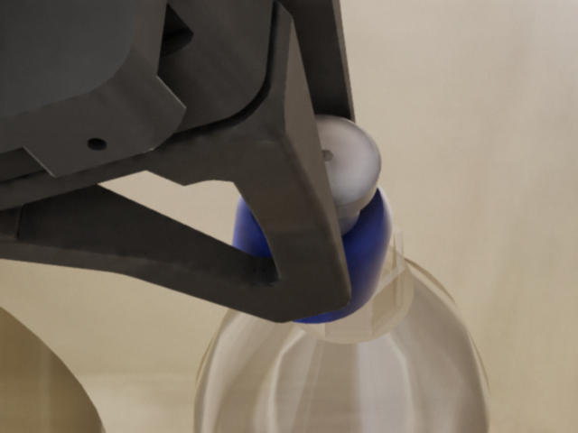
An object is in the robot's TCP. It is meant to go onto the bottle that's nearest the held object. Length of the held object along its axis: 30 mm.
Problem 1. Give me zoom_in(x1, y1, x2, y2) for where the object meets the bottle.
zoom_in(140, 73, 500, 433)
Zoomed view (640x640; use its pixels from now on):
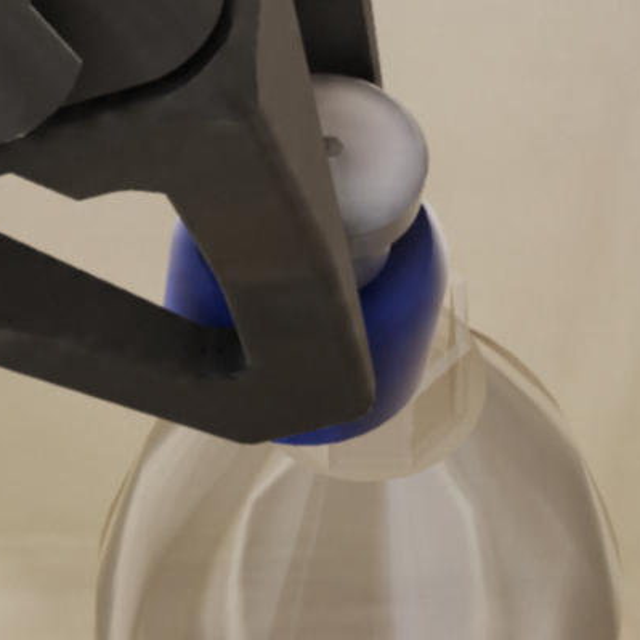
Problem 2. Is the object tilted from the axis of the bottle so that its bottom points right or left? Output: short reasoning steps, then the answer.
Bottom at x=296, y=330
30 mm back along its center line: x=329, y=146
If it were straight, that would be at x=298, y=144
The difference has a component of 31.3 px right
At about 11.05 px/mm, that's 31.3 / 11.05 = 2.8 mm
Its back end leans asin(2.8 / 30) = 5° that way, so its bottom points left
So: left
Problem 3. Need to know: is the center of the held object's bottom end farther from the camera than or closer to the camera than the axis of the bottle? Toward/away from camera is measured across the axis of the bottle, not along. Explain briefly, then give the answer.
Bottom at x=296, y=330, bottle at x=368, y=316
Gap along the axis ≈ 3.3 mm
Pushed straight on, it lands at x=296, y=348
Its miss has a component of 34.3 px closer to the camera
Scale that way ≈ 8.46 px/mm
Offset = 34.3 / 8.46 = 4.1 mm
So: closer
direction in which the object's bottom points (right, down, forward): [-0.09, 0.57, 0.82]
